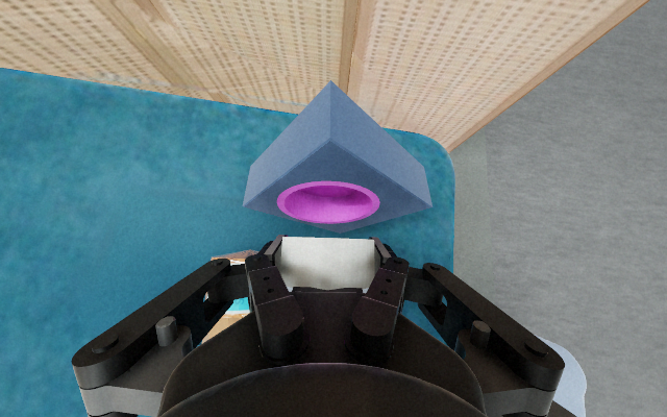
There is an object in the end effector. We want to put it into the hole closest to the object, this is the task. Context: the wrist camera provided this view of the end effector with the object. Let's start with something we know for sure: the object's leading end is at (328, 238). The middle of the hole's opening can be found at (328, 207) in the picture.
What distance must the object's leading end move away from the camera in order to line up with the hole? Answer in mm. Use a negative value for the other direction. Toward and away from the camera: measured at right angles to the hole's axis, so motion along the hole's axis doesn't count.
-4.1
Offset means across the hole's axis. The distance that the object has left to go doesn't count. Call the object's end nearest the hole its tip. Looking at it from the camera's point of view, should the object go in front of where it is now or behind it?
front
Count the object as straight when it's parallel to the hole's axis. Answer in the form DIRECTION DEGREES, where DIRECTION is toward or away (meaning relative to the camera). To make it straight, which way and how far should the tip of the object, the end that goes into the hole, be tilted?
away 14
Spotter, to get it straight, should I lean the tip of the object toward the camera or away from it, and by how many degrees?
Away from the camera, 14°
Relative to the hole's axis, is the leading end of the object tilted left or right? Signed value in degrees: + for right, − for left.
1
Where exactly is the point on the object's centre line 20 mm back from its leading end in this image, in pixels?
(327, 267)
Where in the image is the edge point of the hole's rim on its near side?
(328, 185)
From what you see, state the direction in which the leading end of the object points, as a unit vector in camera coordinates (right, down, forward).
[0.03, -0.99, 0.16]
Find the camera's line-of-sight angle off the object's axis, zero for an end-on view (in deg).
89°
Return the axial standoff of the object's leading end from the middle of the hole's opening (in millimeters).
22.9 mm
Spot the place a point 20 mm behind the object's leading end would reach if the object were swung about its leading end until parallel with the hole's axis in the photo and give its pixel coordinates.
(328, 267)
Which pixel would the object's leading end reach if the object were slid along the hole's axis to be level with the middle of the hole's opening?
(329, 209)
